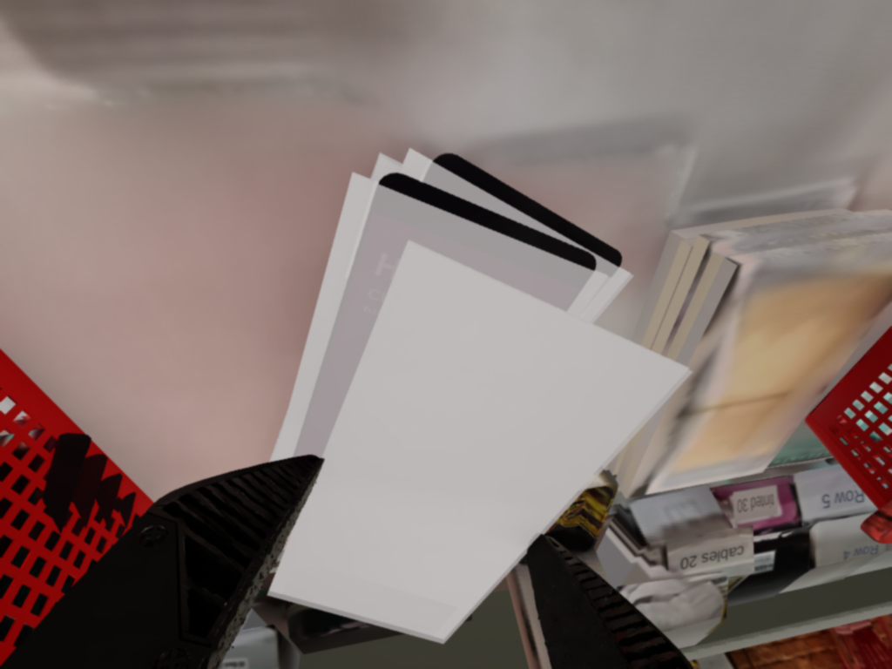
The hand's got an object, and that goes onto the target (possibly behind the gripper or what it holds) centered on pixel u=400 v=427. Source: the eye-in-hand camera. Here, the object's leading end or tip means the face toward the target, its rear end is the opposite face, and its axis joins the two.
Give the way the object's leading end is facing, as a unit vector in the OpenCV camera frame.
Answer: [0.04, -0.45, 0.89]
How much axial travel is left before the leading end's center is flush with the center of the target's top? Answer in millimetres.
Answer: 27 mm
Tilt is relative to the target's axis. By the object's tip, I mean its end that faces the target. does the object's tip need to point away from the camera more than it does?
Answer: no
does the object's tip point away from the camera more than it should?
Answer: yes
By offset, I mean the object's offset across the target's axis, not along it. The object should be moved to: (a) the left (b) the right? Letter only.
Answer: a
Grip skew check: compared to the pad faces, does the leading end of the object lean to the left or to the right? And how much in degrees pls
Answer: Hard to tell from this view: probably between 21° left and 22° right. A closer look or another angle would help.
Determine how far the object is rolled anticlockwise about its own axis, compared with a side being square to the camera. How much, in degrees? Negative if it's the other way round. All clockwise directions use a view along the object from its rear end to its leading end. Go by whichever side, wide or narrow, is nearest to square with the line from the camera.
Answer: -20
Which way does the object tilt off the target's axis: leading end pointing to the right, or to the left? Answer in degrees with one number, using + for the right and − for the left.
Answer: +11
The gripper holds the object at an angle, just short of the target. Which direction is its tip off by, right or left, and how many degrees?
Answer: Right, 11 degrees
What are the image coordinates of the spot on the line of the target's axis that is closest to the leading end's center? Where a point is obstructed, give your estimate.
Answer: (405, 488)
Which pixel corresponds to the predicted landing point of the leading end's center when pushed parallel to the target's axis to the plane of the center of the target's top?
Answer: (424, 443)
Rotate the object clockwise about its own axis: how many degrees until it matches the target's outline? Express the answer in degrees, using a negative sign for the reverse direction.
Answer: -1
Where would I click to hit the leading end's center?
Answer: (431, 503)
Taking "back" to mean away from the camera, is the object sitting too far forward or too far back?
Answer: too far back
